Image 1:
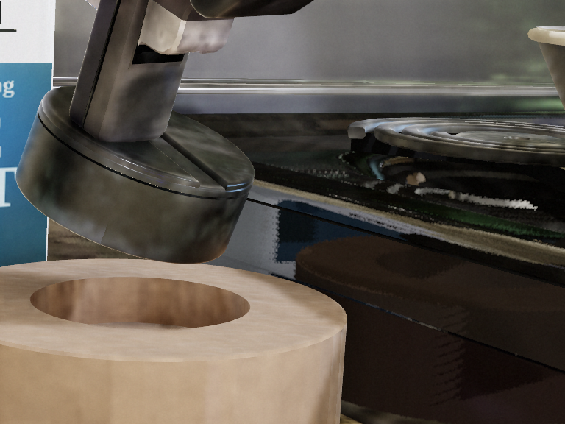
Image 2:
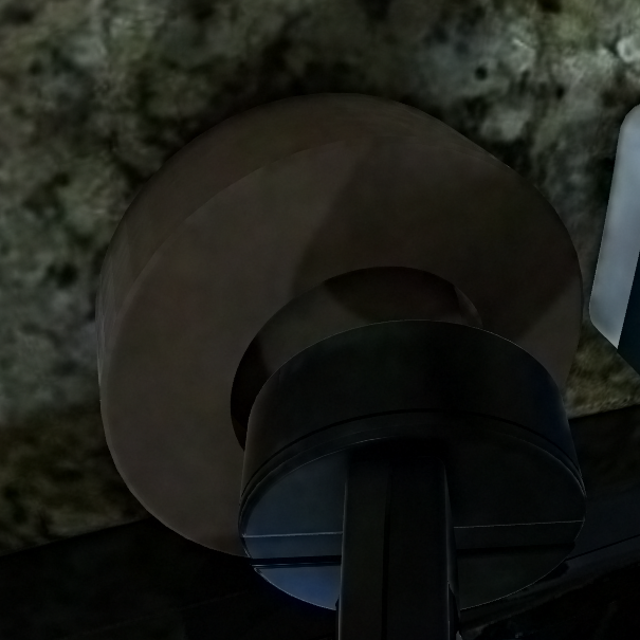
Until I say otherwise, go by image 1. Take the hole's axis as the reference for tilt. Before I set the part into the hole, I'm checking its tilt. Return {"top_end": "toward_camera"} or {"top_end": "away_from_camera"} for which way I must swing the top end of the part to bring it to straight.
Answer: {"top_end": "away_from_camera"}
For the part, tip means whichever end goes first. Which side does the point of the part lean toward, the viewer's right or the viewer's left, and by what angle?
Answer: The viewer's left, 17°
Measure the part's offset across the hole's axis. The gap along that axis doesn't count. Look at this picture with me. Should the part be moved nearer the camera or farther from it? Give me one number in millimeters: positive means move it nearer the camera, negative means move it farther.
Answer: -4.7 mm
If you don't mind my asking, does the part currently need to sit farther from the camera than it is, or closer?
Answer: farther
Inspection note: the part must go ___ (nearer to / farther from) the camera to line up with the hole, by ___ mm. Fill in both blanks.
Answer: Farther from, 4.7 mm
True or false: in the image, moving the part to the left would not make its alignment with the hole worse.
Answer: False
